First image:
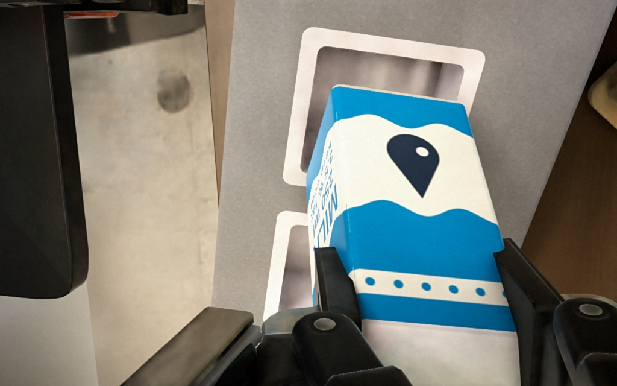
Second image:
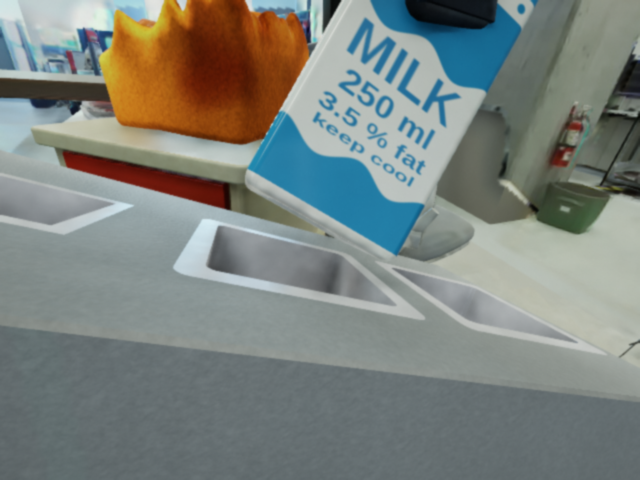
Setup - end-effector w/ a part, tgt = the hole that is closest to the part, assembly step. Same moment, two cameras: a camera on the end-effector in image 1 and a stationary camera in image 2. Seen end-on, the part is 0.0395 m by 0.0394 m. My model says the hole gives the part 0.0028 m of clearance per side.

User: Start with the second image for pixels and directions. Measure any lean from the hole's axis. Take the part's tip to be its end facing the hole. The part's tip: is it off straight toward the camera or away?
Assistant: Toward, by 9°.
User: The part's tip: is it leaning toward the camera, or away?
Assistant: toward
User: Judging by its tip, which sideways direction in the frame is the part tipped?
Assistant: Left
